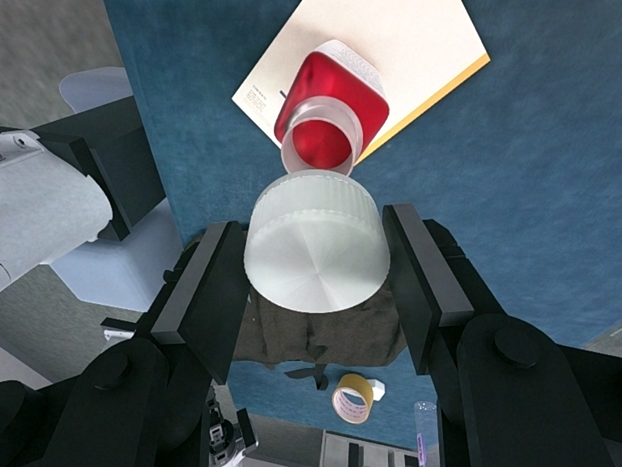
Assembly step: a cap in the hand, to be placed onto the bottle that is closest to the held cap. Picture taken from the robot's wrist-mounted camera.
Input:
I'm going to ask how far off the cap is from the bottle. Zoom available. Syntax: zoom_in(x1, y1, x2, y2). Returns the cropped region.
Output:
zoom_in(210, 90, 440, 320)
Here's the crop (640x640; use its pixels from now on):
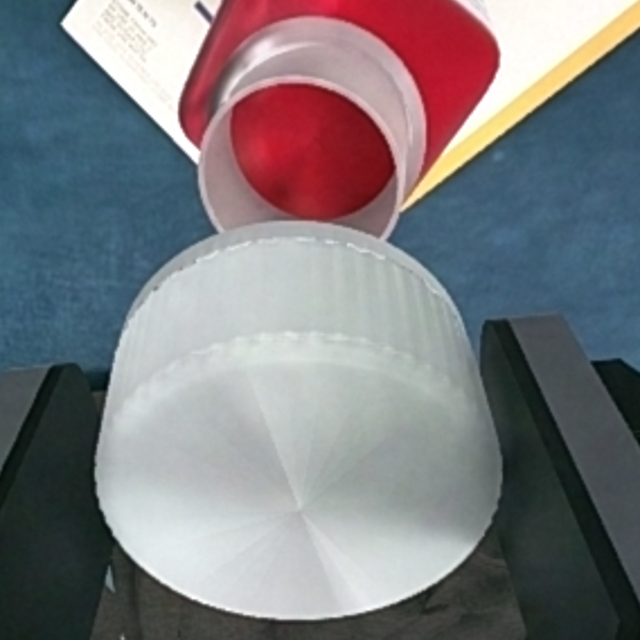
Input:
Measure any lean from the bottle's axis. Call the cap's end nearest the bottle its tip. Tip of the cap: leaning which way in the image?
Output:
Left
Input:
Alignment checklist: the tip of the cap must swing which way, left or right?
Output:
right
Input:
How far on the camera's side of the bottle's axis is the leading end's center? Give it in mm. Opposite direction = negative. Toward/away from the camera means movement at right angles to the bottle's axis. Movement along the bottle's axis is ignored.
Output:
-2
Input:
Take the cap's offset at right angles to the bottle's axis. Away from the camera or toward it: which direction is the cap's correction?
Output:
Toward the camera.
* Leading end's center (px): [294, 380]
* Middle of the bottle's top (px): [299, 186]
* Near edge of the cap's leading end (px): [346, 223]
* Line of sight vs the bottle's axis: 24 degrees
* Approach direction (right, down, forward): [0.16, -0.62, 0.76]
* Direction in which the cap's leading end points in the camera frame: [0.00, -0.64, 0.77]
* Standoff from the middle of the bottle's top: 47 mm
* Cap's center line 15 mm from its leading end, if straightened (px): [272, 469]
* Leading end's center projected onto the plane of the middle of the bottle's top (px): [337, 209]
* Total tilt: 10 degrees
